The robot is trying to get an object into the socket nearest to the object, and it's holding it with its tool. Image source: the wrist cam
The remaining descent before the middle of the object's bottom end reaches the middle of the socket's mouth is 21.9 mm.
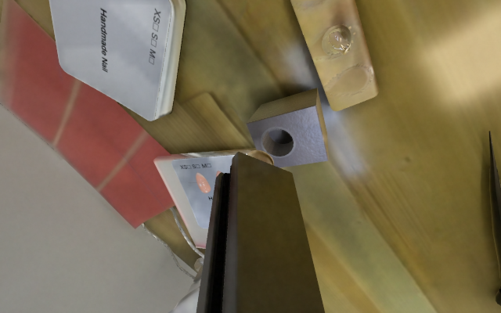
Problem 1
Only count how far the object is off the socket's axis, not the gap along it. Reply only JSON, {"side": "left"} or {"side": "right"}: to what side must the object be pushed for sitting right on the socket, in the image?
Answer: {"side": "right"}

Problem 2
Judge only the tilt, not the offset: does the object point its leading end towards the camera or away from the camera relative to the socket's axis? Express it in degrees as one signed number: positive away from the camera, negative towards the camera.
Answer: -5

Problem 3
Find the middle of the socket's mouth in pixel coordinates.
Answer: [277, 143]

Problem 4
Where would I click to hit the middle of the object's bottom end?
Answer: [259, 162]

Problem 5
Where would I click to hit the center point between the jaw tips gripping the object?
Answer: [253, 177]

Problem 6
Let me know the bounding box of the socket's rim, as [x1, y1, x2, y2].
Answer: [262, 128, 293, 156]

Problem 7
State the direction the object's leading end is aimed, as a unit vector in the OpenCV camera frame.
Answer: [0.28, -0.59, 0.76]

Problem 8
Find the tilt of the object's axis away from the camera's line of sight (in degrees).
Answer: 41°

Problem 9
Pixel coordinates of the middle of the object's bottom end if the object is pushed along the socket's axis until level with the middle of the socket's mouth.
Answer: [270, 138]
